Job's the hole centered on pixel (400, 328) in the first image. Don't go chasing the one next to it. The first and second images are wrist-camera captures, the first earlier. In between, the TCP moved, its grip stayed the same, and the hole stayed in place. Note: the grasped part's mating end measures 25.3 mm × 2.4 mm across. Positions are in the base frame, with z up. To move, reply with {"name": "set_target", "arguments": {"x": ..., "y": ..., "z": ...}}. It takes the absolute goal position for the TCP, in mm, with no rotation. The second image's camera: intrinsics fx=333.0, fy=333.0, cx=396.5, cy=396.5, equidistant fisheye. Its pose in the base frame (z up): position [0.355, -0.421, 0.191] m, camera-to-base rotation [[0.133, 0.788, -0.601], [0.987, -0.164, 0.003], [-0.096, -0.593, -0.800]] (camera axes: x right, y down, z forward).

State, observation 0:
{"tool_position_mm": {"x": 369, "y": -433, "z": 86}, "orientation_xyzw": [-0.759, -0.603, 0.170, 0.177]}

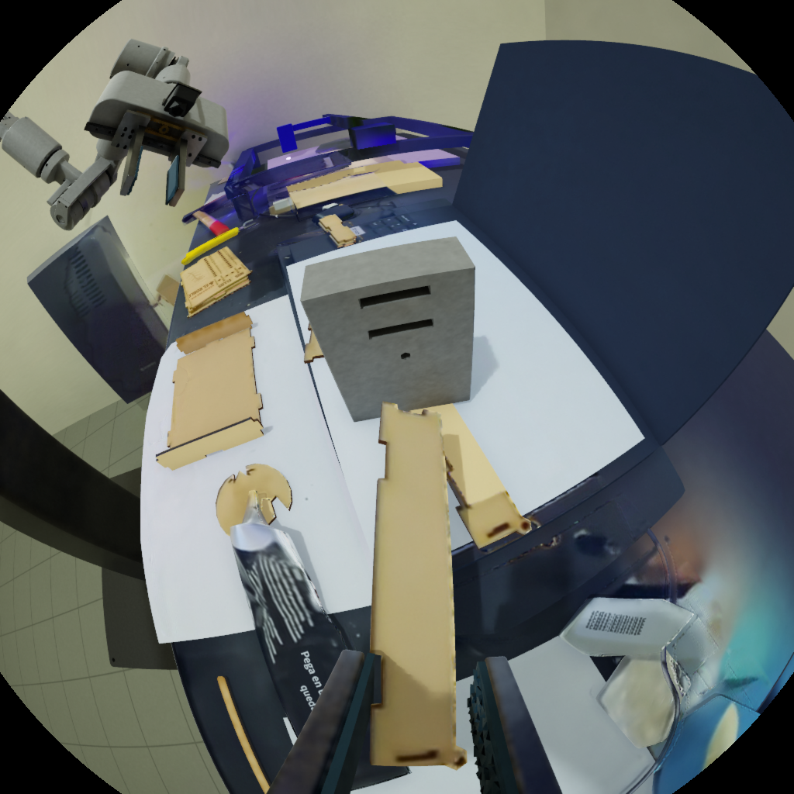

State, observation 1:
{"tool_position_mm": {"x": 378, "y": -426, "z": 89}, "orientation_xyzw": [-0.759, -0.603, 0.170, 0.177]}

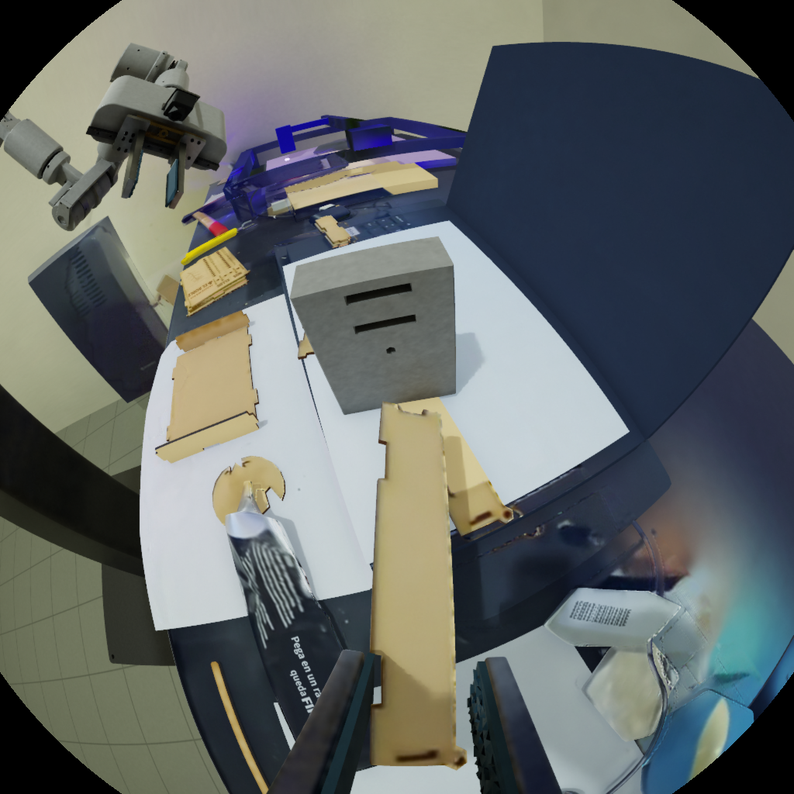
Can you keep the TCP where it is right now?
{"name": "set_target", "arguments": {"x": 378, "y": -426, "z": 89}}

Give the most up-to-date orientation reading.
[-0.759, -0.603, 0.170, 0.177]
